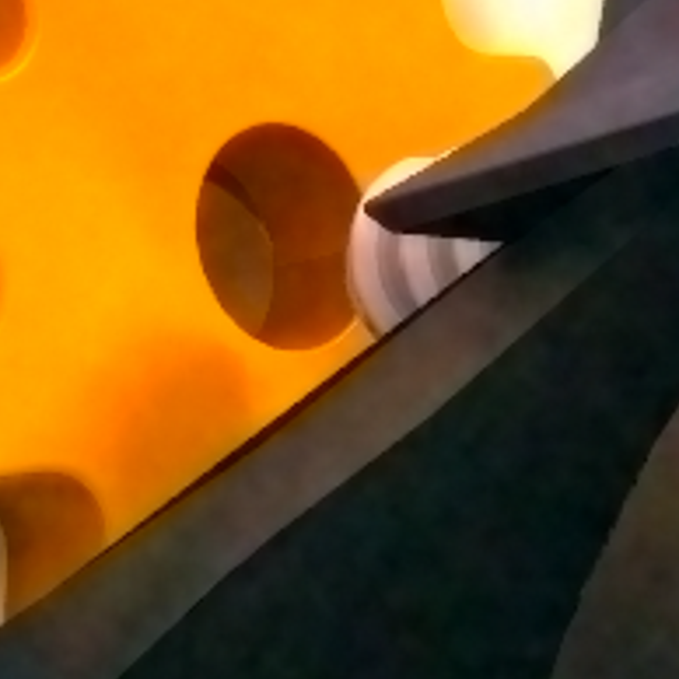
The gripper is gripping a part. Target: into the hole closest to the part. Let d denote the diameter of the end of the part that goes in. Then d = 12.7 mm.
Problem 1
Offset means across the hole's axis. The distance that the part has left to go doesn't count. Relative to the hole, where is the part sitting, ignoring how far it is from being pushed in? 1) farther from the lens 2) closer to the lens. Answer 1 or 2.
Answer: 2
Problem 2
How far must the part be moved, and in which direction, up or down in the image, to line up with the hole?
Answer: 2.6 mm up
